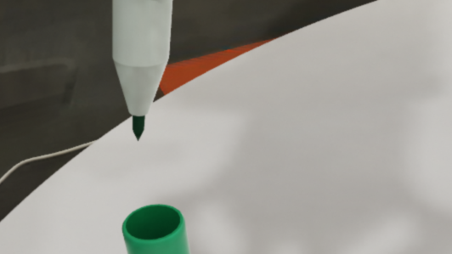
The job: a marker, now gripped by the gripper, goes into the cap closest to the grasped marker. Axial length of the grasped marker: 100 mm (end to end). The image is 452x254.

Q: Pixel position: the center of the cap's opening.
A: (152, 222)
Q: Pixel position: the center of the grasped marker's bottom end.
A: (137, 141)
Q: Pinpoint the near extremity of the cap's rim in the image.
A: (156, 239)
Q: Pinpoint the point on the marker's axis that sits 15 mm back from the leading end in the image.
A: (140, 50)
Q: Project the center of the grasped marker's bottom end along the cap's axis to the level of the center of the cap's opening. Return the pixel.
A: (153, 220)
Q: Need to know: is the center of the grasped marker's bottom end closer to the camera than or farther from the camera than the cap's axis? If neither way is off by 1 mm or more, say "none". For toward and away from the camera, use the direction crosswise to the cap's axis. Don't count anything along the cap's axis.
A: none
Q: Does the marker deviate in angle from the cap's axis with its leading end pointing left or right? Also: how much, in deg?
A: 11.6° left
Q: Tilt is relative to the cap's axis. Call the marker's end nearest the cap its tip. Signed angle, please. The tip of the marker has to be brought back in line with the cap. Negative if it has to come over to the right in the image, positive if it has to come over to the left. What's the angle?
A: -11.6°
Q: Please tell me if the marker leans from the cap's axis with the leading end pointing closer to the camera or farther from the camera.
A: closer
